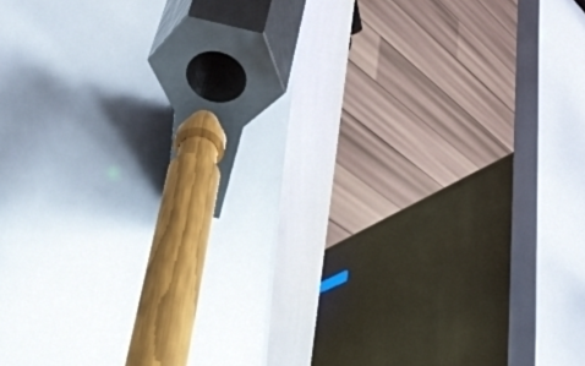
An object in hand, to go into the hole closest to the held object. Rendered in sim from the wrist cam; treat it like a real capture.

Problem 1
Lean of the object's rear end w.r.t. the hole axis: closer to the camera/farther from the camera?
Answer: Closer
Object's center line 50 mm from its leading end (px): [164, 325]
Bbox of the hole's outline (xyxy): [186, 51, 246, 102]

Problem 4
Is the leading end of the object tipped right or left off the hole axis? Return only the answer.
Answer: Left

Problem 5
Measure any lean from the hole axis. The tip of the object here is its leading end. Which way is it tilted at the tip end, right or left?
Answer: left
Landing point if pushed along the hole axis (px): [215, 82]
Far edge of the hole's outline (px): [209, 101]
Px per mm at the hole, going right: 4.9
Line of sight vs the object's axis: 40°
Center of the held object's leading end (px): [204, 121]
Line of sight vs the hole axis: 43°
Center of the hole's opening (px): [216, 77]
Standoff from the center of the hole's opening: 11 mm

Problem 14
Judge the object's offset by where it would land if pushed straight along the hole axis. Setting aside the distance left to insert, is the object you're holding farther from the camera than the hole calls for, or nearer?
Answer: Farther
